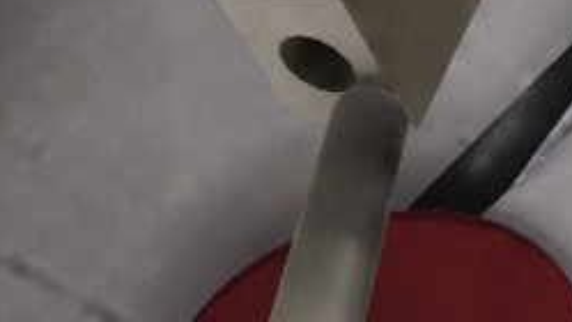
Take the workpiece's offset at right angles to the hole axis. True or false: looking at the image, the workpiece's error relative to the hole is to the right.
True

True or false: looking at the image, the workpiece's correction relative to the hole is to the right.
False

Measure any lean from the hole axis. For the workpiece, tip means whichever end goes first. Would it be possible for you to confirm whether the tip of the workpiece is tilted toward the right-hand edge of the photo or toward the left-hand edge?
It is tilted toward the left-hand edge.

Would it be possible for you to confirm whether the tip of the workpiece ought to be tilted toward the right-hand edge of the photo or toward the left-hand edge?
It ought to be tilted toward the right-hand edge.

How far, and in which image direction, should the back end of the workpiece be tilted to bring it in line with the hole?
9° to the left

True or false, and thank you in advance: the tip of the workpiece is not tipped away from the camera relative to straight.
False
